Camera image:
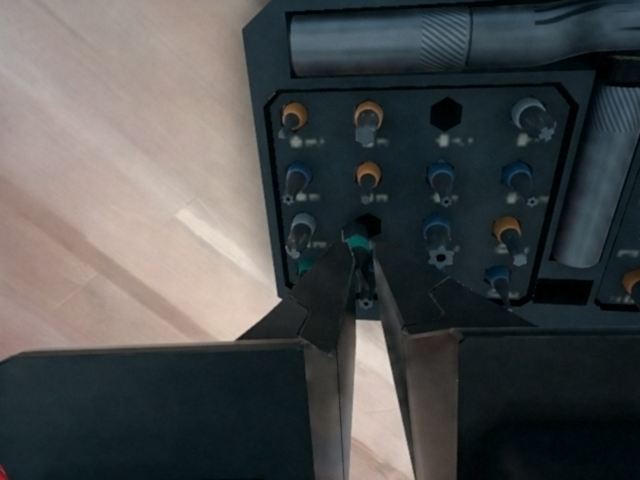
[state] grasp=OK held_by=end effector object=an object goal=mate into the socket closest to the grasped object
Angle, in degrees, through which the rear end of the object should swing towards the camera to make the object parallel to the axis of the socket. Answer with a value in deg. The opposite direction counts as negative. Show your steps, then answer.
If it were straight, the object would be seen about 31° from end-on
It's seen about 25° from end-on
Its rear end leans 31 - 25 = 6° towards the camera, so its leading end points away from the camera
=> -6
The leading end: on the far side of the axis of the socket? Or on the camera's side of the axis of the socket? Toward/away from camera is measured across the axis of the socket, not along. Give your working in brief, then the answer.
Leading end at (353, 231), socket at (368, 226)
Gap along the axis ≈ 1.3 mm
Pushed straight in, it lands at (354, 229)
Its miss has a component of 4.8 px away from the camera
Scale that way ≈ 3.17 px/mm
Offset = 4.8 / 3.17 = 1.5 mm
=> Far side
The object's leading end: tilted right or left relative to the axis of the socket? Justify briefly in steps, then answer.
Leading end at (353, 231)
20 mm back along its center line: (360, 267)
If it were straight, that would be at (347, 274)
The difference has a component of 12.4 px right
At about 4.31 px/mm, that's 12.4 / 4.31 = 2.9 mm
Its rear end leans asin(2.9 / 20) = 8° that way, so its leading end points left
=> Left
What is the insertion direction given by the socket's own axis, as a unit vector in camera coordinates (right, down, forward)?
[0.14, -0.52, 0.84]
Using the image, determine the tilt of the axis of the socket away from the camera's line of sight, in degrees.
30
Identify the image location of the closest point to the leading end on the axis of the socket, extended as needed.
(367, 228)
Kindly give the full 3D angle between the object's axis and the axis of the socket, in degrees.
11
